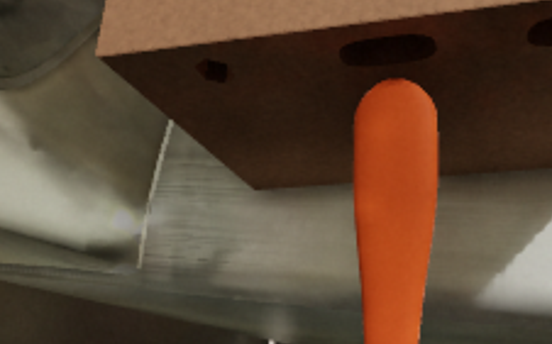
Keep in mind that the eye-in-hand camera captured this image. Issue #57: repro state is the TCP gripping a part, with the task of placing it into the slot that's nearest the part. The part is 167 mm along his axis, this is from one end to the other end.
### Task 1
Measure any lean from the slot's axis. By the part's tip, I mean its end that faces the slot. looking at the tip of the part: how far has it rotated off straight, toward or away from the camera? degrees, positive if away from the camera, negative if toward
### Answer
-6.5°
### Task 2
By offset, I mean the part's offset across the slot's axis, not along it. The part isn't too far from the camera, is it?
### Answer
Yes, it is.
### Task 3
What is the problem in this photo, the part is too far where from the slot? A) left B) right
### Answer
B
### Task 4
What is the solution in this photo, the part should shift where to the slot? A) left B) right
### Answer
A
